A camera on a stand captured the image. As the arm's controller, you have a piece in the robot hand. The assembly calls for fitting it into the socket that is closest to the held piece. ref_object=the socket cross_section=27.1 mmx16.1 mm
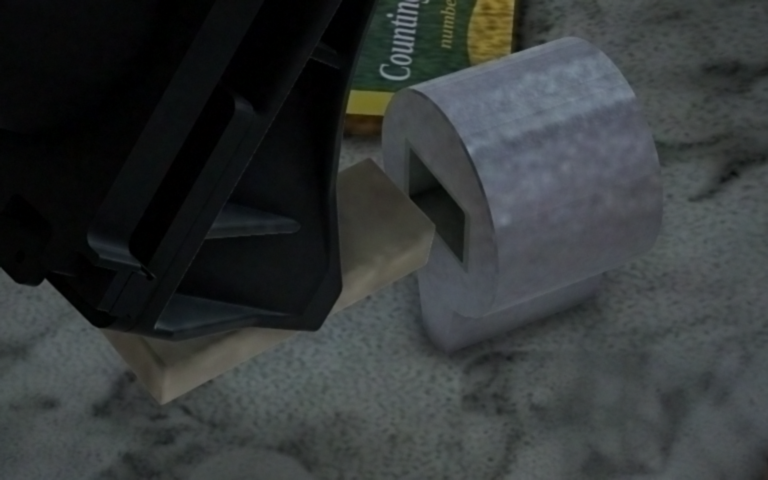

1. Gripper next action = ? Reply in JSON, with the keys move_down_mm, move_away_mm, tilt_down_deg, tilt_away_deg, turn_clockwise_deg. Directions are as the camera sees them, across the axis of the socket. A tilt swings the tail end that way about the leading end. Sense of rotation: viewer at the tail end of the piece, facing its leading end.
{"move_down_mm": 1.7, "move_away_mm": 1.1, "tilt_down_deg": -7, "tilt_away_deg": 9, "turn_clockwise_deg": -11}

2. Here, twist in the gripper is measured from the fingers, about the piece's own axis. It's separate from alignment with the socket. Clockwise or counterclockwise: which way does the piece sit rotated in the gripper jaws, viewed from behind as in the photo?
Clockwise

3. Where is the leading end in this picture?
[399, 209]

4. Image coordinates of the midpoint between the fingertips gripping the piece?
[291, 273]

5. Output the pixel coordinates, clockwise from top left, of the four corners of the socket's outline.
[409, 146], [465, 213], [462, 264], [408, 197]

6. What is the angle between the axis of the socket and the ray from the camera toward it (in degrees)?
68 degrees

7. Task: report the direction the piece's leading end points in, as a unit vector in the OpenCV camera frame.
[0.78, -0.40, 0.48]

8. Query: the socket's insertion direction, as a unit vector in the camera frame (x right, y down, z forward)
[0.89, -0.31, 0.34]

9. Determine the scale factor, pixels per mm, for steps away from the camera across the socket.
1.6

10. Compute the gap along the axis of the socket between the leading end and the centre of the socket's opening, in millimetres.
9.7 mm

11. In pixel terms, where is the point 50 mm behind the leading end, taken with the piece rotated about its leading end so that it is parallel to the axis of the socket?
[203, 276]

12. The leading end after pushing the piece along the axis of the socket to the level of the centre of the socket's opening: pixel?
[435, 197]
